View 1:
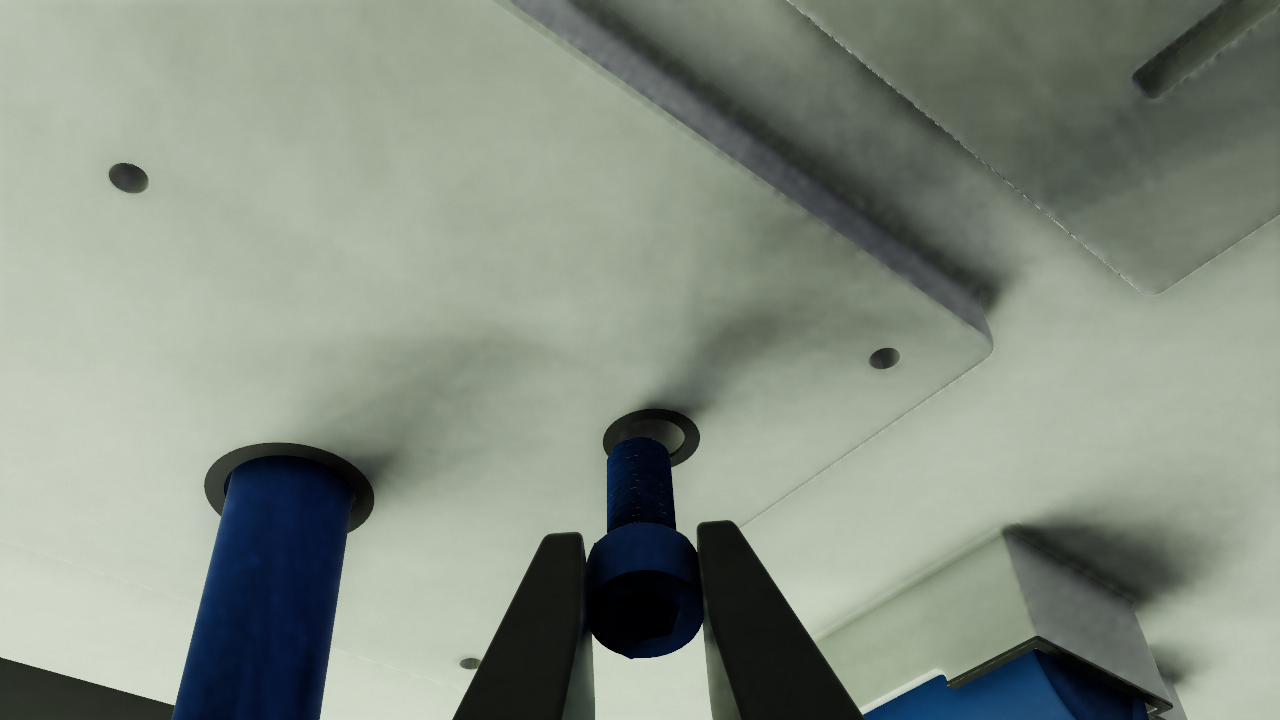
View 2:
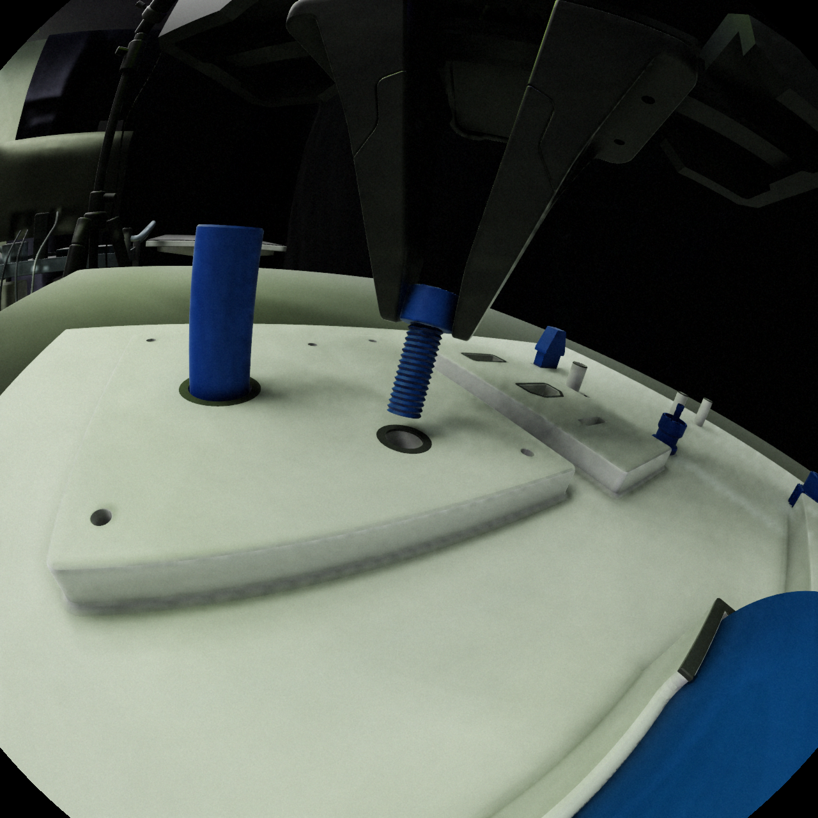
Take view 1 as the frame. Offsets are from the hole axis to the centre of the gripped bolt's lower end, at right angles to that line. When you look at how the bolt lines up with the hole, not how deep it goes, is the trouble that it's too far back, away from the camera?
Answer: No
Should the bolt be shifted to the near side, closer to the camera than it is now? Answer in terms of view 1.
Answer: No
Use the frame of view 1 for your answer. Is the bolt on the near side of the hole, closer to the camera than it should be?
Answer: Yes
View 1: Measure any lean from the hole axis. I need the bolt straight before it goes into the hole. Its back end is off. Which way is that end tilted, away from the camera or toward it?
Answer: Toward the camera.
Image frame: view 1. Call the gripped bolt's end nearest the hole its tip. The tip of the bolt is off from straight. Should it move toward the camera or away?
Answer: toward
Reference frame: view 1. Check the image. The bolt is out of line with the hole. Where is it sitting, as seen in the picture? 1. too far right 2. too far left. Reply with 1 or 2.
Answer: 2
